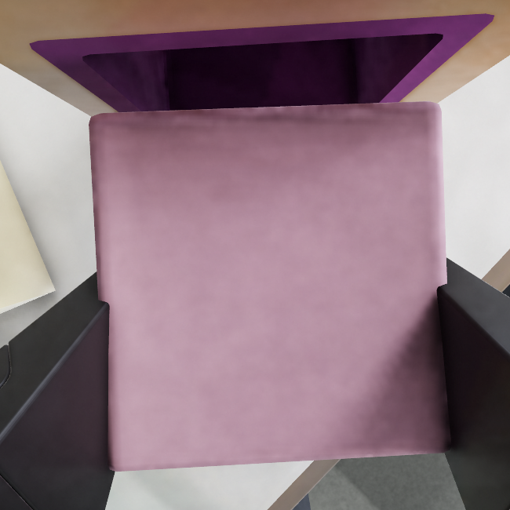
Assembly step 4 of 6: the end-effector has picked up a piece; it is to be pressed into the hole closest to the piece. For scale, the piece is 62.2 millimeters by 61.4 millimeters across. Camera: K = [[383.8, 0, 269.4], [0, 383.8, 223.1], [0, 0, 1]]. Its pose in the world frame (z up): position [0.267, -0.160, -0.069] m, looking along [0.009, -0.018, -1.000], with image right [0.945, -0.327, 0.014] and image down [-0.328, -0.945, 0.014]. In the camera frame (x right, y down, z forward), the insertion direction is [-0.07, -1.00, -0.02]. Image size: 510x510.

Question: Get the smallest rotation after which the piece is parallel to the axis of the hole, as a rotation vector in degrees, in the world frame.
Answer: [-1, 0, 1]

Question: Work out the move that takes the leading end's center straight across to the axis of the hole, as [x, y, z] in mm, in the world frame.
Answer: [0.5, -0.1, -0.7]

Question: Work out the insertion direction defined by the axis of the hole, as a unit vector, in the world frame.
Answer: [0.26, 0.96, 0.00]

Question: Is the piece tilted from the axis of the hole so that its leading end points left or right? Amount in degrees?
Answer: right, 1 deg

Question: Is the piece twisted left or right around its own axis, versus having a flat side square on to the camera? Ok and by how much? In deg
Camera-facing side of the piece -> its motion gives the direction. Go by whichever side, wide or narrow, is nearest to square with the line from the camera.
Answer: right, 1 deg

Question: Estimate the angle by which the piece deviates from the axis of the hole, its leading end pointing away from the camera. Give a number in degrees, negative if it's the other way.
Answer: -1

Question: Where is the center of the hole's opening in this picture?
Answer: (264, 101)

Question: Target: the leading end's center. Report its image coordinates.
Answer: (264, 139)

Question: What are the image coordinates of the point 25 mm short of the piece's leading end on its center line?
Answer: (269, 239)

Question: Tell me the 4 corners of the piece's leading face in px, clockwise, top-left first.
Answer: (84, 110), (444, 97), (355, 154), (171, 161)

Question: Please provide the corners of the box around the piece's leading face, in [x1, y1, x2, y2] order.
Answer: [84, 97, 444, 161]

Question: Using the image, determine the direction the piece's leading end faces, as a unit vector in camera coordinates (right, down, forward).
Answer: [-0.04, -1.00, -0.03]

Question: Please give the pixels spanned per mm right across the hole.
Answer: 4.0

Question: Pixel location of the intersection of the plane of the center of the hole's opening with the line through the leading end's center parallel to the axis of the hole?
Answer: (262, 100)

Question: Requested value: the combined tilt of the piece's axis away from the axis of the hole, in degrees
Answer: 1 deg
